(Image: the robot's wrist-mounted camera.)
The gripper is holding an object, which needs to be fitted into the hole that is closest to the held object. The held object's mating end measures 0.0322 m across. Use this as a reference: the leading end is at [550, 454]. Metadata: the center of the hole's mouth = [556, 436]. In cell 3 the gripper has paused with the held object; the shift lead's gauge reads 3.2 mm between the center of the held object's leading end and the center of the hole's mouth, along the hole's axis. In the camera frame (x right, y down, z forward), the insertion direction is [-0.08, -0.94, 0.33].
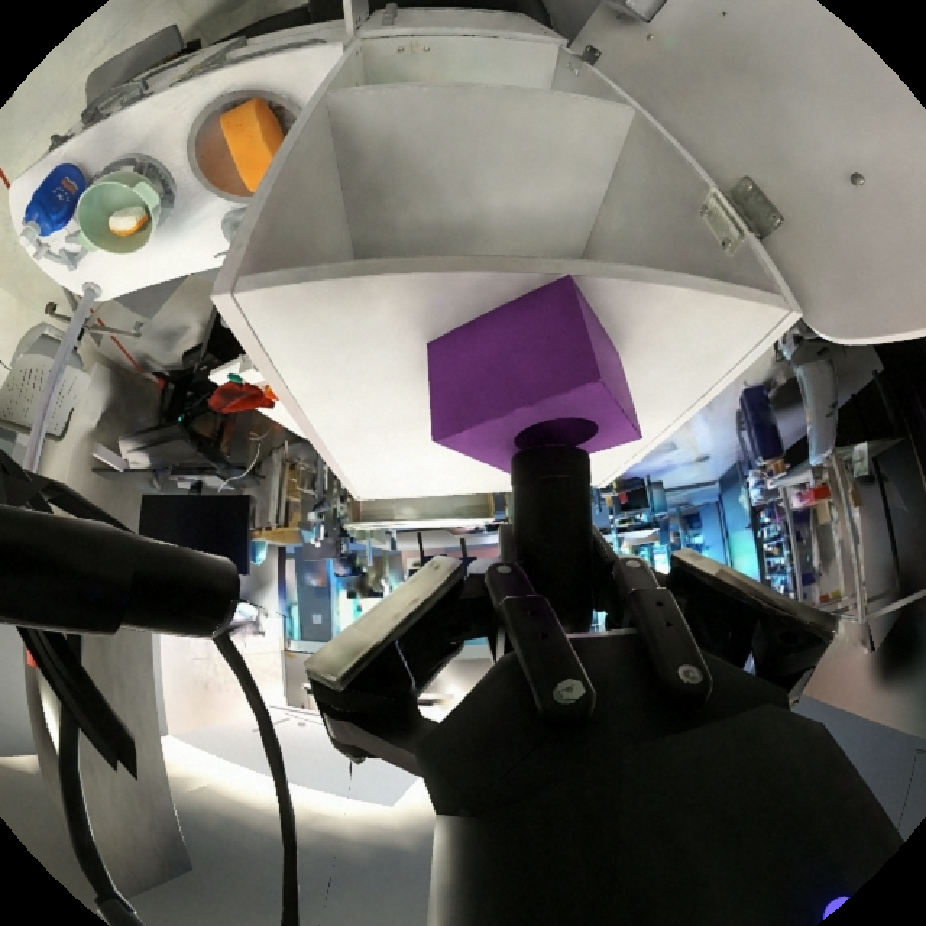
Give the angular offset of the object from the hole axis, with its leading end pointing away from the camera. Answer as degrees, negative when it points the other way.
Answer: -4
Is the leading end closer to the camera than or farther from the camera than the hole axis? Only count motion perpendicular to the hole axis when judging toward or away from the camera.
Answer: farther
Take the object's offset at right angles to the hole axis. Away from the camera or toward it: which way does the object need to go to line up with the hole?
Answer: toward
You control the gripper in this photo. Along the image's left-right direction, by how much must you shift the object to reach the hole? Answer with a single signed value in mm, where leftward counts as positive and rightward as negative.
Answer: -3.6 mm
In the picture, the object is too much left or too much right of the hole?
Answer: Too much left
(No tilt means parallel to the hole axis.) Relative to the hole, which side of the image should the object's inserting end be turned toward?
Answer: Left
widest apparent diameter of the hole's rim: 86 px
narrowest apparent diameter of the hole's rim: 32 px
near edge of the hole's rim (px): [553, 418]
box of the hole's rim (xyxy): [513, 417, 598, 452]
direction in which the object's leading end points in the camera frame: [0.01, -0.97, 0.25]
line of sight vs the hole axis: 68°
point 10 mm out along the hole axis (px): [560, 461]
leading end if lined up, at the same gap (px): [557, 444]
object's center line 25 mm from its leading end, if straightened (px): [559, 515]
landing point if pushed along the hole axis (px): [548, 447]
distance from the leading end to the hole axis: 10.8 mm
